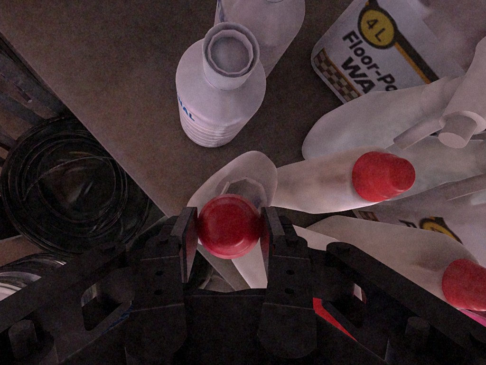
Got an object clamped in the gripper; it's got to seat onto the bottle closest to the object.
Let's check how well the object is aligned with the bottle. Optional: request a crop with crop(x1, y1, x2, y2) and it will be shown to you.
crop(160, 140, 310, 290)
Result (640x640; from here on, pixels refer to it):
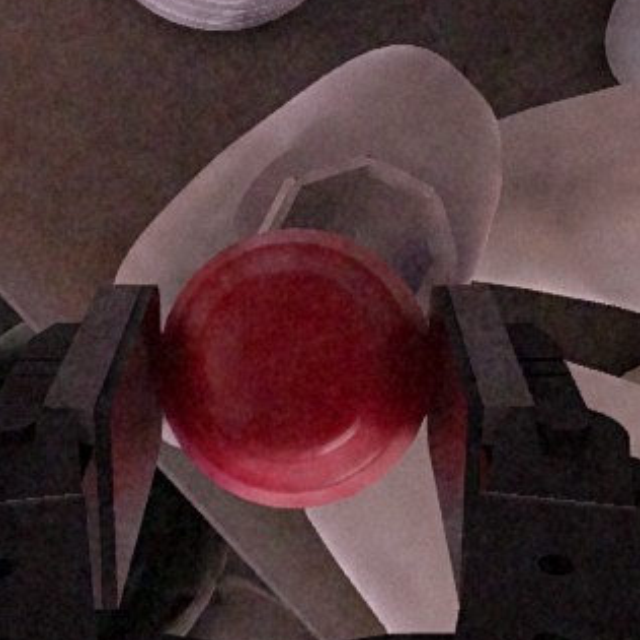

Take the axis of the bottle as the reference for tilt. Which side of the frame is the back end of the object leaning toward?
Left

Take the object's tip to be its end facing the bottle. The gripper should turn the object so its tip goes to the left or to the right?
So the tip goes to the left.

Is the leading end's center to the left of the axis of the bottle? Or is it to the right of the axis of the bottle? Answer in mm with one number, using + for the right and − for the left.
-11

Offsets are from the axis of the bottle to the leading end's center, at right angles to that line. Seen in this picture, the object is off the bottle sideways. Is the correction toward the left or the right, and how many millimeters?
Toward the right, 11 mm

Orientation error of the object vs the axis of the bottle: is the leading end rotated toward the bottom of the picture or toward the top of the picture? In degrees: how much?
down, 7°

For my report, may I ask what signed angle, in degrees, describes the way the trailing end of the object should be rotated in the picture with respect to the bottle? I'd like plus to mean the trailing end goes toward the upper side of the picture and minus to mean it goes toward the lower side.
-7°

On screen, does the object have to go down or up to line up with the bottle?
Up

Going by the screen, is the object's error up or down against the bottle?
The error is down on the screen.

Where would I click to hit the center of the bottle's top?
(360, 256)

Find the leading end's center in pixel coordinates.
(296, 366)

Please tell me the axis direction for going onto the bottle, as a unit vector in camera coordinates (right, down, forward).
[-0.17, 0.02, 0.98]

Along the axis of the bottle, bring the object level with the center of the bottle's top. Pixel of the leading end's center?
(283, 354)
